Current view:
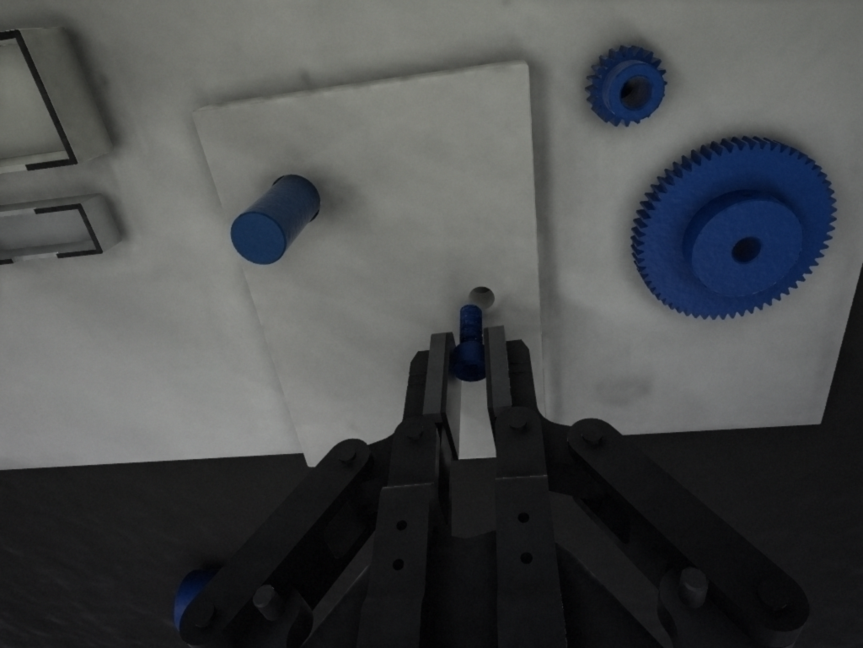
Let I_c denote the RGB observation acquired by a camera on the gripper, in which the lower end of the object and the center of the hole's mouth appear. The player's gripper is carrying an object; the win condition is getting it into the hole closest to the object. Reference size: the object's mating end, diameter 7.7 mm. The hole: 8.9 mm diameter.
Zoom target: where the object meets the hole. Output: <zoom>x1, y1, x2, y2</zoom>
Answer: <zoom>410, 270, 540, 400</zoom>
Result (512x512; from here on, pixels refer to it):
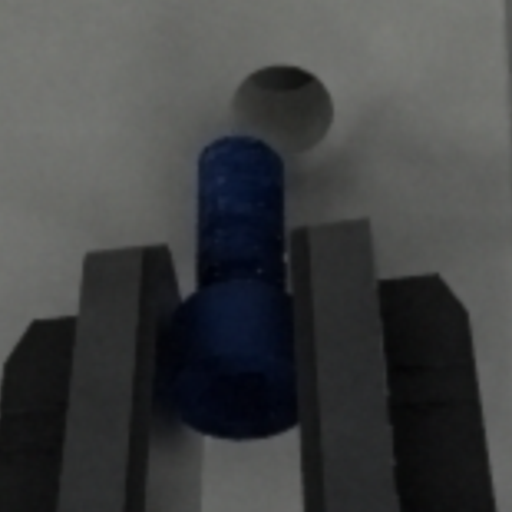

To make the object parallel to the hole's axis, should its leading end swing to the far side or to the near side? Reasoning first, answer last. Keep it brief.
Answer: Leading end at (240, 163)
20 mm back along its center line: (241, 337)
If it were straight, that would be at (238, 279)
The difference has a component of 63.9 px to the far side
At about 10.23 px/mm, that's 63.9 / 10.23 = 6.2 mm
Its back end leans asin(6.2 / 20) = 18° that way, so its leading end points to the near side
Answer: Far side

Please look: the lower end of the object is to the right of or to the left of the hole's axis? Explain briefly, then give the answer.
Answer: Leading end at (240, 163), hole at (281, 112)
Gap along the axis ≈ 2.3 mm
Pushed straight in, it lands at (240, 151)
Its miss has a component of 40.5 px left
Scale that way ≈ 11.05 px/mm
Offset = 40.5 / 11.05 = 3.7 mm
Answer: Left

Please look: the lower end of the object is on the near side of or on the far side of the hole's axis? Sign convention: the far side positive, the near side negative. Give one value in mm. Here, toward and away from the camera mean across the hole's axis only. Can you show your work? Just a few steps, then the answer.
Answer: Leading end at (240, 163), hole at (281, 112)
Gap along the axis ≈ 2.3 mm
Pushed straight in, it lands at (240, 151)
Its miss has a component of 38.7 px to the far side
Scale that way ≈ 9.83 px/mm
Offset = 38.7 / 9.83 = 3.9 mm
Answer: 3.9
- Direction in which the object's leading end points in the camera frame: [0.04, -0.74, 0.67]
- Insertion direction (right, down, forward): [0.07, -0.50, 0.87]
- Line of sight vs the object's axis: 47°
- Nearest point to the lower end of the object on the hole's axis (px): (281, 124)
